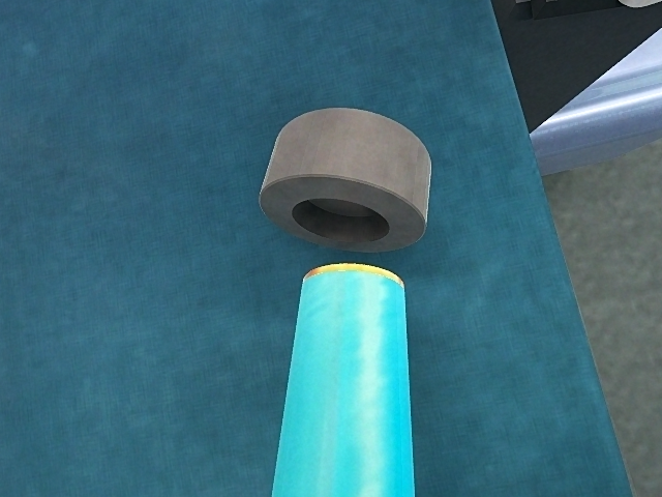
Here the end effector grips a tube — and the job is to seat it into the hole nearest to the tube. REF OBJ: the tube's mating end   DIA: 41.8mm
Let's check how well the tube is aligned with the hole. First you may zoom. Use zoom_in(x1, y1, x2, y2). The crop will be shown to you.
zoom_in(140, 87, 550, 497)
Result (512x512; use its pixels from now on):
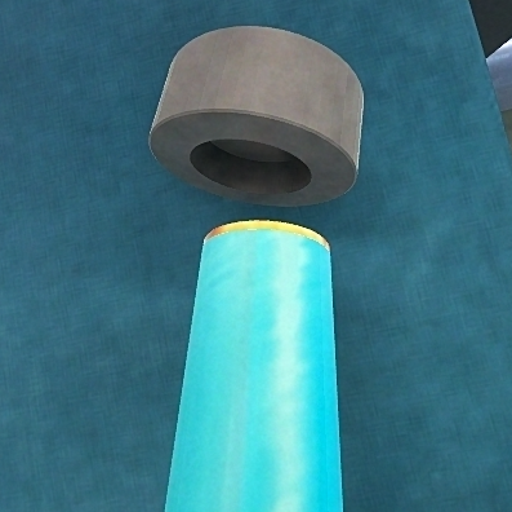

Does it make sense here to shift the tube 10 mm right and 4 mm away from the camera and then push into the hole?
No. That move goes the wrong way. Swing the tube's tail end 5.7° left and 11.1° away from the camera, pivoting on its leading end. Move the tube 10 mm left and 4 mm away from the camera. Then guide it straight in.

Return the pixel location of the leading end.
(265, 247)

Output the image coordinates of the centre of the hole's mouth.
(249, 170)

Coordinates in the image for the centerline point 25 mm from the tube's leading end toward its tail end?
(261, 325)

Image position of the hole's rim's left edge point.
(190, 160)

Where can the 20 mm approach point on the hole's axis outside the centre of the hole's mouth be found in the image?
(239, 221)

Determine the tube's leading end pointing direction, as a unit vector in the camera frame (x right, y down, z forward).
[0.08, -0.86, 0.49]

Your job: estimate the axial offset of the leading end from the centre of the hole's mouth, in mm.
28

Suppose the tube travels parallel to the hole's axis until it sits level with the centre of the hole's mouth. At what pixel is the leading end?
(278, 171)

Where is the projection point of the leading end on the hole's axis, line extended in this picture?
(235, 244)
